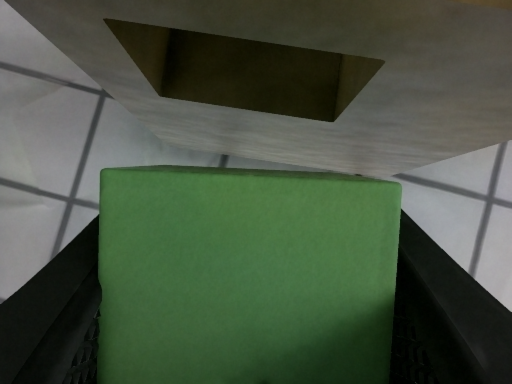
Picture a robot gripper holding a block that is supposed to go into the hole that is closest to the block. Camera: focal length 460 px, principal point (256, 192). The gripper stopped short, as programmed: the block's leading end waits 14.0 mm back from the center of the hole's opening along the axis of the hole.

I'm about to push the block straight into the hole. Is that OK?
No. Tilt the block's rear end 6 deg to the left and 7 deg nearer to the camera, pivoting on its leading end. Shift the block 2.7 mm to the left and 3.9 mm further from the camera. Then slide it straight in.
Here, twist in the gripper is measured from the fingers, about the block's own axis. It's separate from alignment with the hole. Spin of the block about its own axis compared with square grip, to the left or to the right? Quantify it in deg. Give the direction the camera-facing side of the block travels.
Left, 1 deg
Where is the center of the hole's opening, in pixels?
(246, 83)
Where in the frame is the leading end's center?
(251, 170)
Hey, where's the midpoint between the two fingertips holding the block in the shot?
(247, 243)
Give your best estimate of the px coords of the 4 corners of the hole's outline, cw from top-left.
(101, 17), (388, 60), (333, 122), (159, 97)
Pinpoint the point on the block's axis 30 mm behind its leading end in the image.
(242, 368)
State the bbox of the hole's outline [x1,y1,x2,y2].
[101, 17, 388, 122]
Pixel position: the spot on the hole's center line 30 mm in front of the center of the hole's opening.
(217, 273)
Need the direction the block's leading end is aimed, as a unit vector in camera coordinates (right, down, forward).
[0.05, -1.00, -0.07]
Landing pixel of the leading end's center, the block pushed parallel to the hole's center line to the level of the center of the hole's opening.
(264, 78)
